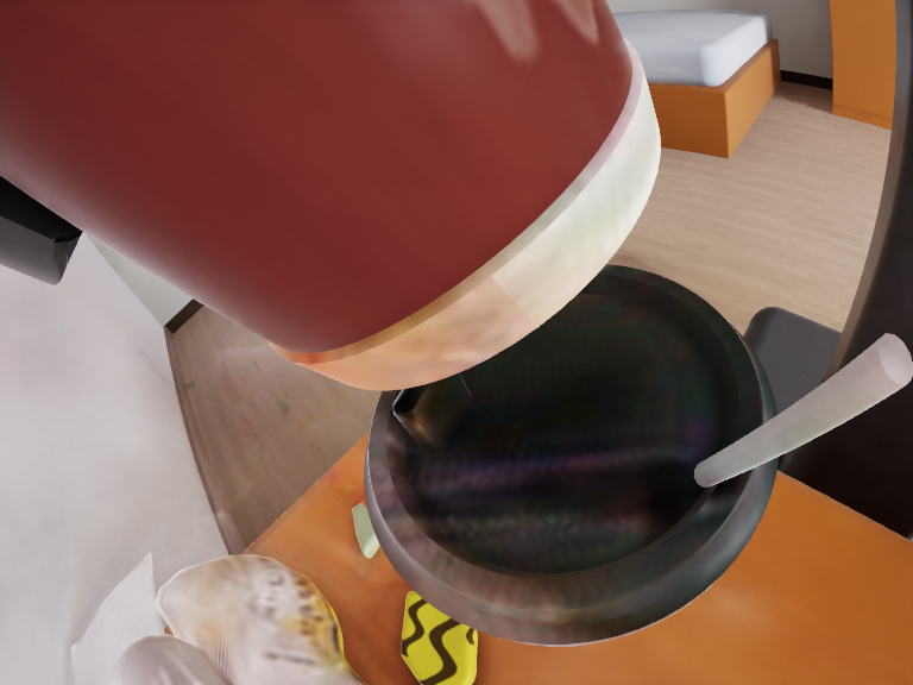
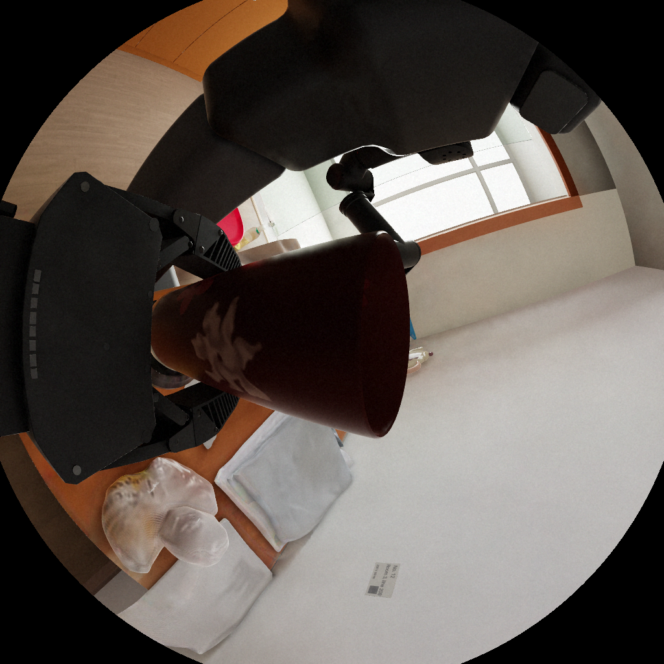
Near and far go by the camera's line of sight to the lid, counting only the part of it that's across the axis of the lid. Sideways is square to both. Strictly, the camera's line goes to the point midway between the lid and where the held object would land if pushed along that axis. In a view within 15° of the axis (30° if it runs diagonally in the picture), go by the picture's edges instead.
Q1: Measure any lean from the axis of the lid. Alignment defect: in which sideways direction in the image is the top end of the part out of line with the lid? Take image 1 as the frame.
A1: Left
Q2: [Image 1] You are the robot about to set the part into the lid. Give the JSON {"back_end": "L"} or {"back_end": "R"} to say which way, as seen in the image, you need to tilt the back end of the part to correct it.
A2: {"back_end": "R"}
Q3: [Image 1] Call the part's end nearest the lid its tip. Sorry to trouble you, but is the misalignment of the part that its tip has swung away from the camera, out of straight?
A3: Yes
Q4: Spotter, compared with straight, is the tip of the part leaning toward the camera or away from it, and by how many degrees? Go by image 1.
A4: Away from the camera, 4.8°
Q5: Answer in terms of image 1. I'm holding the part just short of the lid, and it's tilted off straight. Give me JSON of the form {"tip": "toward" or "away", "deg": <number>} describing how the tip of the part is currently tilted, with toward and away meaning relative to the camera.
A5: {"tip": "away", "deg": 4.8}
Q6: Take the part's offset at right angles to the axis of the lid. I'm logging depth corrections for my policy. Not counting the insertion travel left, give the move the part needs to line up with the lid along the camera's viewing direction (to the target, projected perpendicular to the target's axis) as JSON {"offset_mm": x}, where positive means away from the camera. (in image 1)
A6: {"offset_mm": -10.4}
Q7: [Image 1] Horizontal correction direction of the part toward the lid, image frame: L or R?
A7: R
